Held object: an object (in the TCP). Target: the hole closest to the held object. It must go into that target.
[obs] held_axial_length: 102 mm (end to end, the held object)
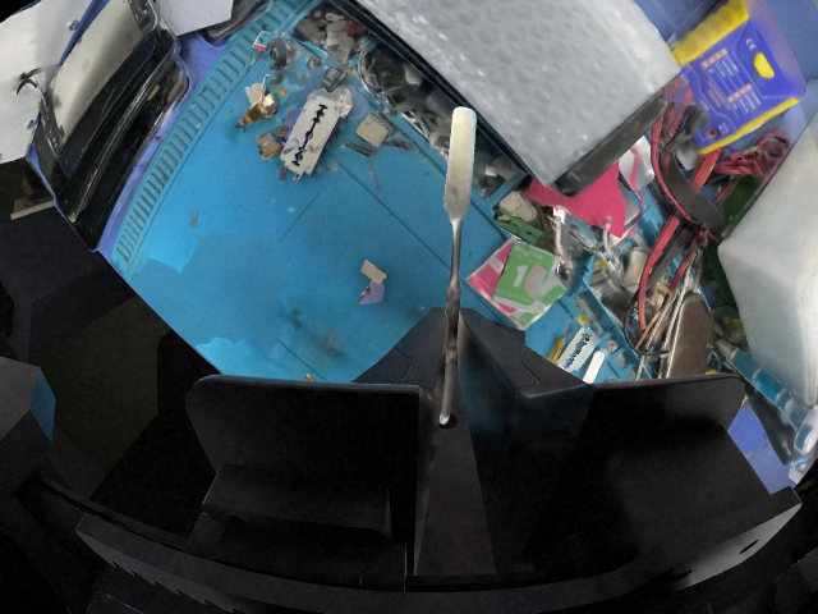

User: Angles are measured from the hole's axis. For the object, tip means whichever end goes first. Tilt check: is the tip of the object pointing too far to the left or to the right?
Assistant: right

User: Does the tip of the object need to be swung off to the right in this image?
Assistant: No.

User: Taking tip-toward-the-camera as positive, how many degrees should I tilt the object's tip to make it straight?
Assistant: 6.3 degrees

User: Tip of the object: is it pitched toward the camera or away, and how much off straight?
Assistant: Away, 6.3°

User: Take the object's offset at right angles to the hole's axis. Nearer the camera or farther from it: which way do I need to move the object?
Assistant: Farther from it.

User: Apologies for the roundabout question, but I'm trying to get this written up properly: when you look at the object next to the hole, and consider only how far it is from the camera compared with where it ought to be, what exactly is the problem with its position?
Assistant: It's too close to the camera
